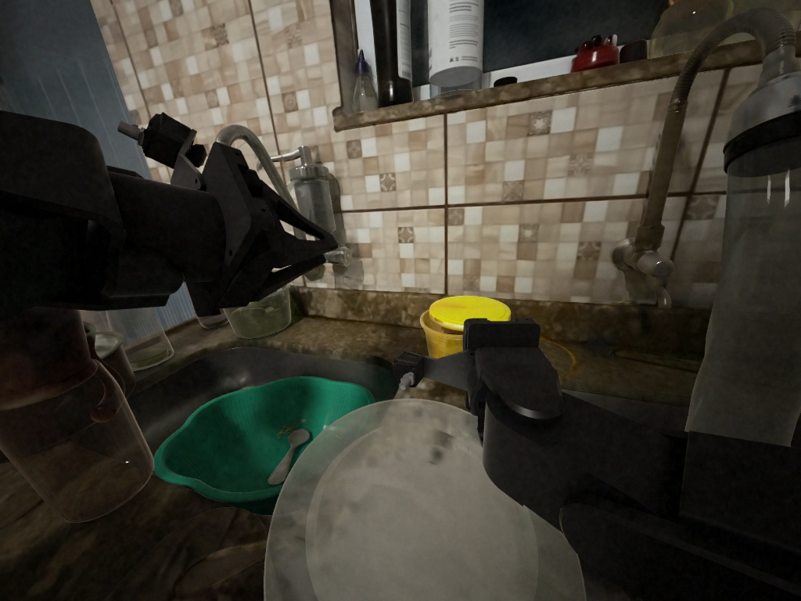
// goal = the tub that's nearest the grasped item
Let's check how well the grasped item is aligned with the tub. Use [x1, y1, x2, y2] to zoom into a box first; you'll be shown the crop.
[370, 230, 580, 440]
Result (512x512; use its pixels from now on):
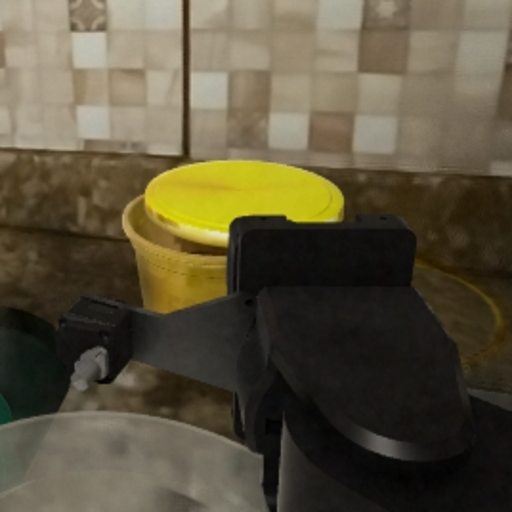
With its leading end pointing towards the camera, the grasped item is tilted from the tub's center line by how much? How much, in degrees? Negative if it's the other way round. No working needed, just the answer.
1
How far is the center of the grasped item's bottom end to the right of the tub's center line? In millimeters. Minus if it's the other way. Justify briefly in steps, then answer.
Leading end at (240, 205), tub at (214, 214)
Gap along the axis ≈ 6.2 mm
Pushed straight on, it lands at (240, 214)
Its miss has a component of 26.5 px to the right
Scale that way ≈ 1.66 px/mm
Offset = 26.5 / 1.66 = 16.0 mm
Answer: 16.0
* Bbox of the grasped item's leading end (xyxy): [144, 171, 343, 249]
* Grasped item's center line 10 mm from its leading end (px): (241, 190)
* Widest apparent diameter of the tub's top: 189 px
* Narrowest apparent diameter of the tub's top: 79 px
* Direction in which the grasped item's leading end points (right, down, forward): [0.06, 0.94, 0.35]
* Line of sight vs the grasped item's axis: 67 degrees
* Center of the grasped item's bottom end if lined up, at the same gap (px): (214, 205)
